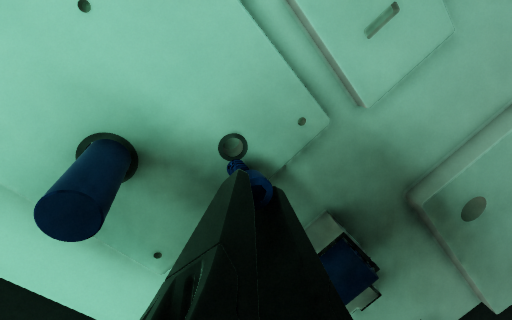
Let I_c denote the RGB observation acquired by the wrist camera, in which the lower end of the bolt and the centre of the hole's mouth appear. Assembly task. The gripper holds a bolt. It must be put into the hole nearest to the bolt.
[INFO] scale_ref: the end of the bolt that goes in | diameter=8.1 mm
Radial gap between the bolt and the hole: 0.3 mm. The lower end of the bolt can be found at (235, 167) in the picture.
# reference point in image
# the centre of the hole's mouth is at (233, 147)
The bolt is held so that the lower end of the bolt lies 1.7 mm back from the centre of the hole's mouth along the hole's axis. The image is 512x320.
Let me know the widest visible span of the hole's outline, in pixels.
21 px
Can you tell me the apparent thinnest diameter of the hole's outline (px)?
19 px
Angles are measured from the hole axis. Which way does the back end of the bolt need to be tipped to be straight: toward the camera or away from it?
The back end needs to be tipped away from the camera.
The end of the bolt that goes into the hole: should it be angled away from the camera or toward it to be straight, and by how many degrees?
Toward the camera, 2°
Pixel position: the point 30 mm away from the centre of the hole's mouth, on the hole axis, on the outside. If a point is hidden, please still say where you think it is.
(246, 178)
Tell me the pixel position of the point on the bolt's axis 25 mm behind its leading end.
(253, 190)
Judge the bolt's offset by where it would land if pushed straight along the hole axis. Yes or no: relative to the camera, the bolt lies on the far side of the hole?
Yes
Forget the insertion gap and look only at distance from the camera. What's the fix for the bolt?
Move it toward the camera.
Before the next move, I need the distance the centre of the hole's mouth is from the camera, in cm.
12.0 cm
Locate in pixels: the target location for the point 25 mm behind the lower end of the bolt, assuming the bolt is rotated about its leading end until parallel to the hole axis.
(246, 196)
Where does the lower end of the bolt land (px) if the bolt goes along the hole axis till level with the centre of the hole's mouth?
(234, 165)
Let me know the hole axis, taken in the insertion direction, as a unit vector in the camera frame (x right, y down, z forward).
[-0.22, -0.38, 0.90]
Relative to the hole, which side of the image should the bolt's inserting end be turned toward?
Right
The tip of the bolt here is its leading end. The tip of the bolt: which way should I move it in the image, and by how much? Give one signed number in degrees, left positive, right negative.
-7°
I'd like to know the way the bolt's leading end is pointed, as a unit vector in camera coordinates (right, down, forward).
[-0.32, -0.30, 0.90]
